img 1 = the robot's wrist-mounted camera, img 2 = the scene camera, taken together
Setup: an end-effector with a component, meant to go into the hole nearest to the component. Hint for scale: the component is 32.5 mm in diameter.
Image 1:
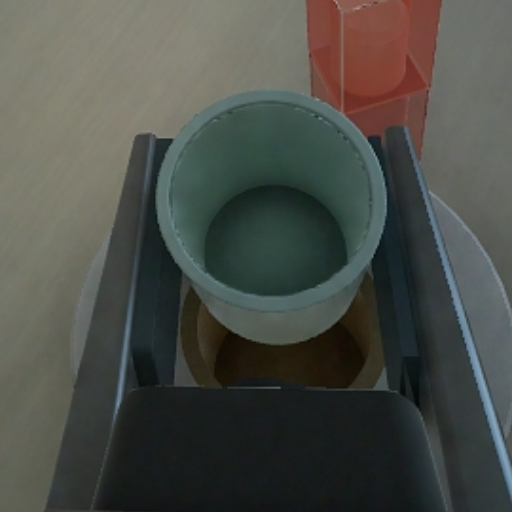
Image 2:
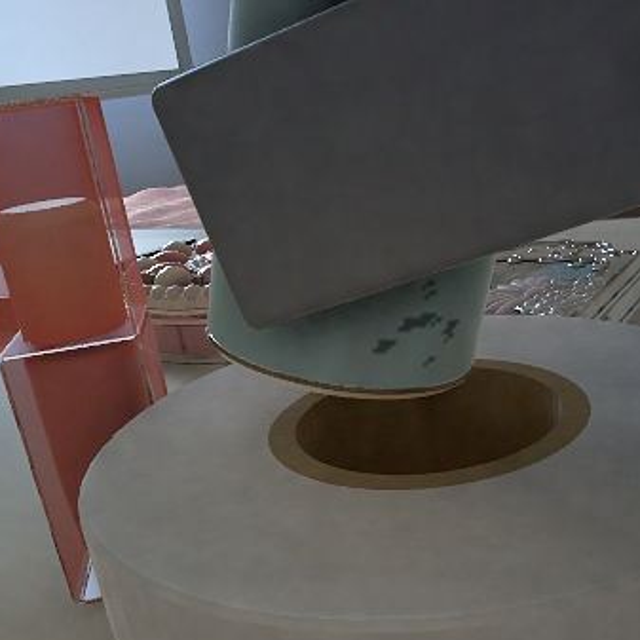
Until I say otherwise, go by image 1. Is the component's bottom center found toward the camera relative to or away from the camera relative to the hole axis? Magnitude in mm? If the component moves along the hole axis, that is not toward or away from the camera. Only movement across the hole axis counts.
away, 10 mm

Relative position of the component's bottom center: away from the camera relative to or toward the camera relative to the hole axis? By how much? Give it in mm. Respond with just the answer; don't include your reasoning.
away, 10 mm

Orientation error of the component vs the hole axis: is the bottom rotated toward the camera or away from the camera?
away

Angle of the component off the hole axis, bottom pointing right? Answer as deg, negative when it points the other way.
0
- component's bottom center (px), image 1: (274, 257)
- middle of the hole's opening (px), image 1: (282, 324)
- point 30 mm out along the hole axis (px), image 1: (272, 254)
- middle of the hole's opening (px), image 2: (426, 413)
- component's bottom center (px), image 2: (340, 351)
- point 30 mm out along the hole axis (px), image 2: (399, 167)
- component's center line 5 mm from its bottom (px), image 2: (346, 312)
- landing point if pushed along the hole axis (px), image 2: (350, 420)
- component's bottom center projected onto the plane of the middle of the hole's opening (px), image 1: (277, 278)
